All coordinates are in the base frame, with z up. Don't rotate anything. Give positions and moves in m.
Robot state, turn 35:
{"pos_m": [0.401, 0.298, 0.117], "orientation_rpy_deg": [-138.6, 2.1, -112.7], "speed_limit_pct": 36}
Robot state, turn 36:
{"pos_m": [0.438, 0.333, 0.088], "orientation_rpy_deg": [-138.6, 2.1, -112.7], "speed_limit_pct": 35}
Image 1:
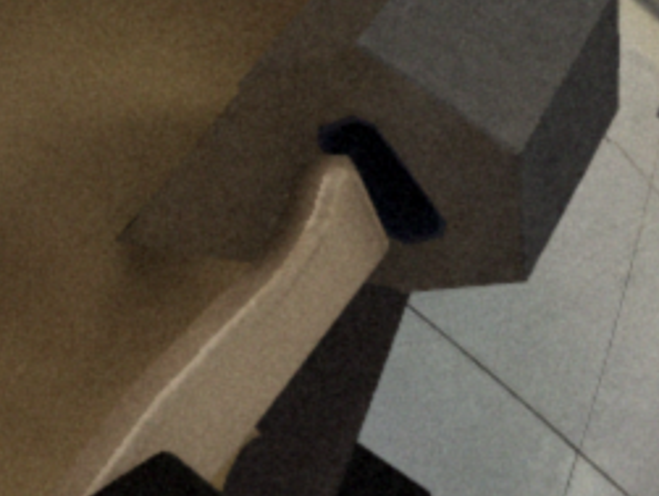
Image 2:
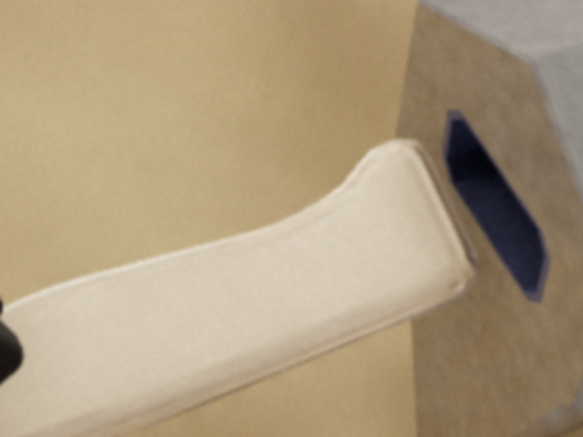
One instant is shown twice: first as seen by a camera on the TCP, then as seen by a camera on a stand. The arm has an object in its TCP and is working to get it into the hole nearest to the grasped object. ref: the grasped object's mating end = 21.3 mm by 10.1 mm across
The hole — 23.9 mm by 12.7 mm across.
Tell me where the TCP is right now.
[0.438, 0.333, 0.088]

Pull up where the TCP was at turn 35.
[0.401, 0.298, 0.117]
